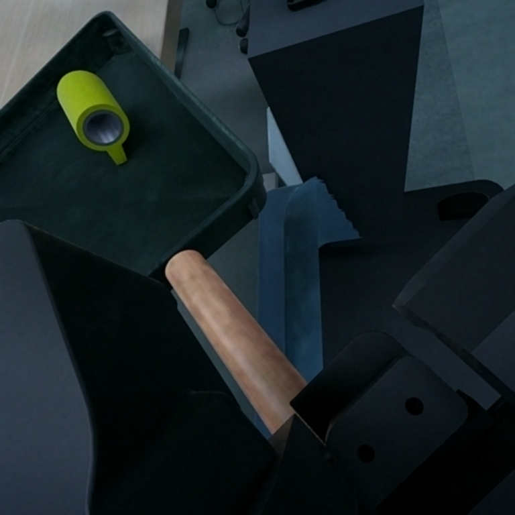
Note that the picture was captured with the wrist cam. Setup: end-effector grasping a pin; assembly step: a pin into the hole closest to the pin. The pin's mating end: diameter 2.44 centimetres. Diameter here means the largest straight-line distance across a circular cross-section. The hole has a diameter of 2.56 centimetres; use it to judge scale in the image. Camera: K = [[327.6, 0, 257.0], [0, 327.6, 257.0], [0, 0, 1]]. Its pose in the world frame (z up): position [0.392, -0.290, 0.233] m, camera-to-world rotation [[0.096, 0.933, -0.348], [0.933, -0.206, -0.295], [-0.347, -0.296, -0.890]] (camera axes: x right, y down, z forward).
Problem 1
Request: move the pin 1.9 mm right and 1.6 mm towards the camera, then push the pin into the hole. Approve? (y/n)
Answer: No. Swing the pin's back end 4 deg left and 7 deg away from the camera, pivoting on its leading end. Then make that move, and slide it straight in.
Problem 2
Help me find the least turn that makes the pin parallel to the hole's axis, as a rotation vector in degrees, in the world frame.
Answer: [-3, 5, -7]
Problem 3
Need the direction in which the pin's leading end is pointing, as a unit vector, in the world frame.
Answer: [-0.81, -0.58, -0.10]
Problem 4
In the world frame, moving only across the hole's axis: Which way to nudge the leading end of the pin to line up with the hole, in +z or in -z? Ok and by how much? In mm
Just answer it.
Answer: 0.9 mm +z
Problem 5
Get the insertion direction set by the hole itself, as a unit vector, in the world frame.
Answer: [-0.87, -0.49, 0.00]
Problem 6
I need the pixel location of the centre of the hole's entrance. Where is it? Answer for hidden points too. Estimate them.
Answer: (104, 128)
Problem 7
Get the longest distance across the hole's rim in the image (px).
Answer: 34
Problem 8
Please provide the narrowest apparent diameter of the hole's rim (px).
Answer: 30
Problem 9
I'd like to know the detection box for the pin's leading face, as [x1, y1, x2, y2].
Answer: [164, 248, 200, 279]
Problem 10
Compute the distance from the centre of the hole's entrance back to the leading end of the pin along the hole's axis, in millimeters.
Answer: 147.6
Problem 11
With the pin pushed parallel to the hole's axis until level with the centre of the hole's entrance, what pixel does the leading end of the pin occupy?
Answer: (102, 131)
